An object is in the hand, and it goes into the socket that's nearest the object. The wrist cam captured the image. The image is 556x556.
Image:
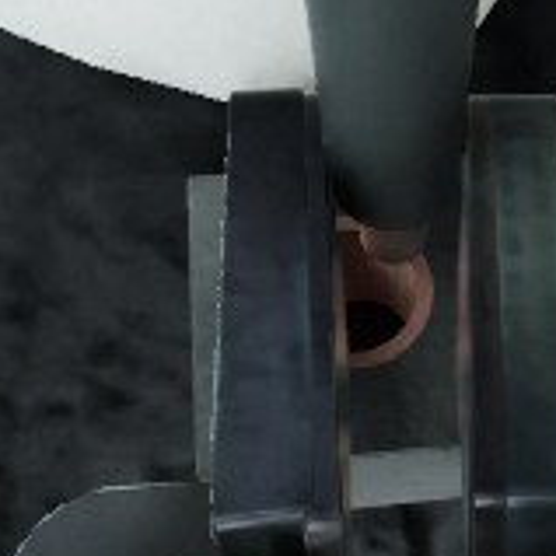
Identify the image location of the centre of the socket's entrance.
x=352, y=289
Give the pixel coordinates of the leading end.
x=393, y=232
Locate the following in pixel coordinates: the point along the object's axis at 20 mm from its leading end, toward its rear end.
x=393, y=131
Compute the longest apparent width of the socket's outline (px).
130 px
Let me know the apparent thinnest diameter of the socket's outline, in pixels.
123 px
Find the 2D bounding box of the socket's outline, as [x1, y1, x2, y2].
[287, 229, 417, 352]
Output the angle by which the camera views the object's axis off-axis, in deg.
21°
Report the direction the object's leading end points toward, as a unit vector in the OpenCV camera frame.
[-0.03, 0.38, 0.92]
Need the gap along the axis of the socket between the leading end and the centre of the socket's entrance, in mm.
0.6 mm
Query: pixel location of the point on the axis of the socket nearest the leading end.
x=352, y=287
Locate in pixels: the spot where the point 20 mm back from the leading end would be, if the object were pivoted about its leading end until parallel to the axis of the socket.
x=392, y=135
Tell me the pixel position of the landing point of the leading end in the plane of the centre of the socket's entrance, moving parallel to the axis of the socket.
x=394, y=235
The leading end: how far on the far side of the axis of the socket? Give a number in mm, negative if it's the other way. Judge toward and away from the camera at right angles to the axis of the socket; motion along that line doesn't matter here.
4.8
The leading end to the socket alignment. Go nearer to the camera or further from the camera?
nearer
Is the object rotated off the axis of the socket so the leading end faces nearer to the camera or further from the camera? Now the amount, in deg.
nearer, 1°
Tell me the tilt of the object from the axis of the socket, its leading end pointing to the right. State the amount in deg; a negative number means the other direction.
0
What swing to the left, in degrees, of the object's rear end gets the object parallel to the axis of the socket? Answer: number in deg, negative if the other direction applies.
0
